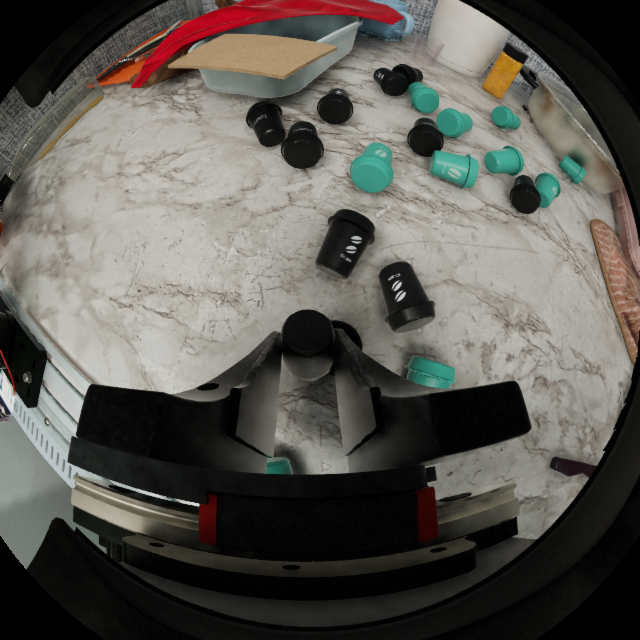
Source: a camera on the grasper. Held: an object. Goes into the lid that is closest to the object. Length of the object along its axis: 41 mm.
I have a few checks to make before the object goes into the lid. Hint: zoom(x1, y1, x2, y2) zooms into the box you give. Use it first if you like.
zoom(240, 270, 400, 430)
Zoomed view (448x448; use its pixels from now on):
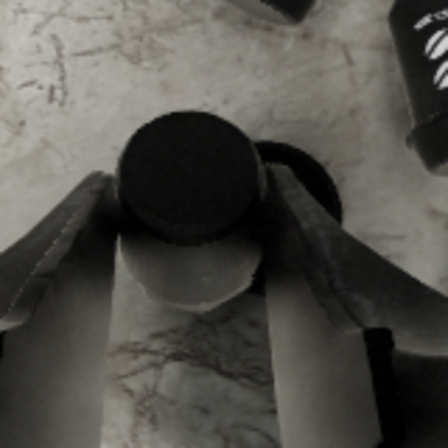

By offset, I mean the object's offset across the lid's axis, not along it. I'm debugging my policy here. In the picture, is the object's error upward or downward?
Downward

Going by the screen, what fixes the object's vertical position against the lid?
Bring it higher

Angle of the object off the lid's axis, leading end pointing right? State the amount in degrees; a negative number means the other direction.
1

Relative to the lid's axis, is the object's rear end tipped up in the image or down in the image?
Up

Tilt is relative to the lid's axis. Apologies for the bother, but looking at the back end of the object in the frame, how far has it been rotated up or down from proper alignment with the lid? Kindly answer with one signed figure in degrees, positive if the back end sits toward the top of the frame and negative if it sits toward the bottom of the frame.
+16°

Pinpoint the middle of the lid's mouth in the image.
x=266, y=217

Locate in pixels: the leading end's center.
x=192, y=245

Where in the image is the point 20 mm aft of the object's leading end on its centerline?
x=191, y=213

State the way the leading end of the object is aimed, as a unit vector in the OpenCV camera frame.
[-0.02, 0.44, 0.90]

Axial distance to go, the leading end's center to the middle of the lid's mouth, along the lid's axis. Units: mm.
Hard to tell from nearly end-on: probably 0 to 17 mm. A look from the side would settle it.

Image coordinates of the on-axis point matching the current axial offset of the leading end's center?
x=270, y=214

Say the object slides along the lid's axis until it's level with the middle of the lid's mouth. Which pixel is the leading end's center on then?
x=192, y=246

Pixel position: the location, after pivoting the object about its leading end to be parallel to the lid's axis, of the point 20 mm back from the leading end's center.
x=193, y=241
